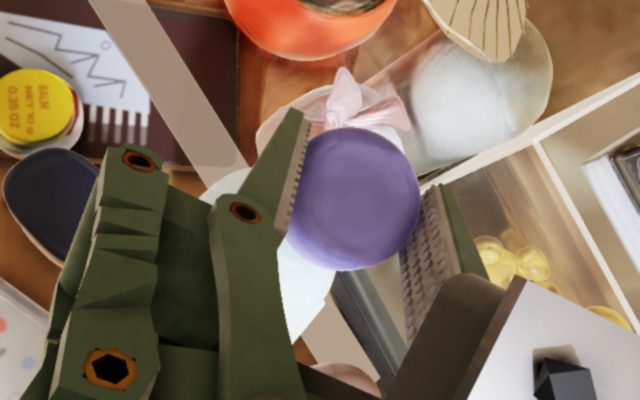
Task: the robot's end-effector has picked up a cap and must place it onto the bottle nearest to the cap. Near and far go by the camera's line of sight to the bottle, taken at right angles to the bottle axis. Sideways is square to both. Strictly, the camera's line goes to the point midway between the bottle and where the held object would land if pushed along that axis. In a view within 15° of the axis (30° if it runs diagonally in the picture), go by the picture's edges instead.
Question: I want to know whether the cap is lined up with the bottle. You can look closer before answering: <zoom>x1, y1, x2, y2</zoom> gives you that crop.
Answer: <zoom>170, 100, 420, 350</zoom>
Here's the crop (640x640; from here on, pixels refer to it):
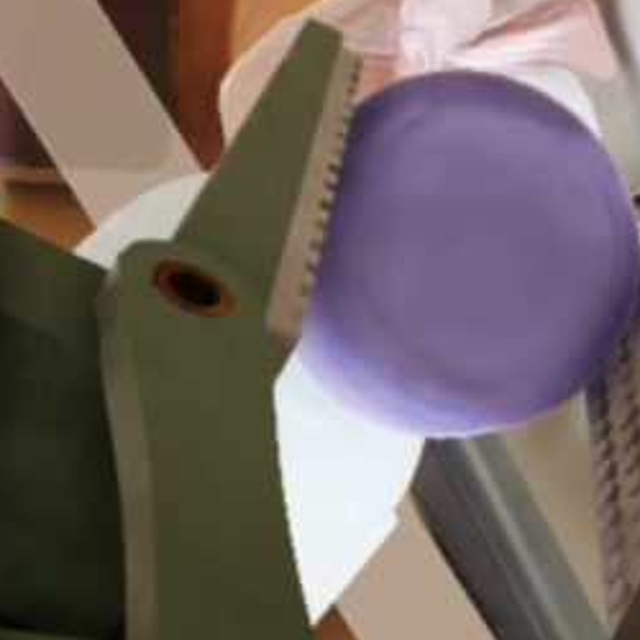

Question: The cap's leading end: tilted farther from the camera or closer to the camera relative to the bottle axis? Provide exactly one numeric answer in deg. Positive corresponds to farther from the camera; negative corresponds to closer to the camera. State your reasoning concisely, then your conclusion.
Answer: If it were straight, the cap would be seen about 26° from end-on
It's seen about 19° from end-on
Its tail end leans 26 - 19 = 7° closer to the camera, so its leading end points farther from the camera
Answer: 7

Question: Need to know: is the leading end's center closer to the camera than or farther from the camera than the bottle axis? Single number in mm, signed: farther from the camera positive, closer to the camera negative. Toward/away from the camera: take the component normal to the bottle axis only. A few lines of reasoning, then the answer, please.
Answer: Leading end at (438, 264), bottle at (332, 321)
Gap along the axis ≈ 28.8 mm
Pushed straight on, it lands at (359, 309)
Its miss has a component of 28.7 px farther from the camera
Scale that way ≈ 6.71 px/mm
Offset = 28.7 / 6.71 = 4.3 mm
Answer: 4.3

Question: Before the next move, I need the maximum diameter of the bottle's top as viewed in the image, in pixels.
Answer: 278 px

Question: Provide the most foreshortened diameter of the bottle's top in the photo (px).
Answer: 255 px

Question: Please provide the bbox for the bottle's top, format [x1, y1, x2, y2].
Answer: [198, 189, 459, 459]

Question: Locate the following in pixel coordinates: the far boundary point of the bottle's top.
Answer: (440, 260)

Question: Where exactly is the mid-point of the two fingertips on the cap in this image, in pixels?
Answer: (473, 210)

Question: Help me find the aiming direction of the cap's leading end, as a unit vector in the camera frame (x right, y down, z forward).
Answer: [-0.25, 0.17, 0.95]

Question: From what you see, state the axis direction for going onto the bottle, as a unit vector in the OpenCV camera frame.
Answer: [-0.35, 0.22, 0.91]

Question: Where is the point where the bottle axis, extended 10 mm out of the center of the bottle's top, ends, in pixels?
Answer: (357, 307)

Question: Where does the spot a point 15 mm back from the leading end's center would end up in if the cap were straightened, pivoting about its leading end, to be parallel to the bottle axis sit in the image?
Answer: (488, 236)
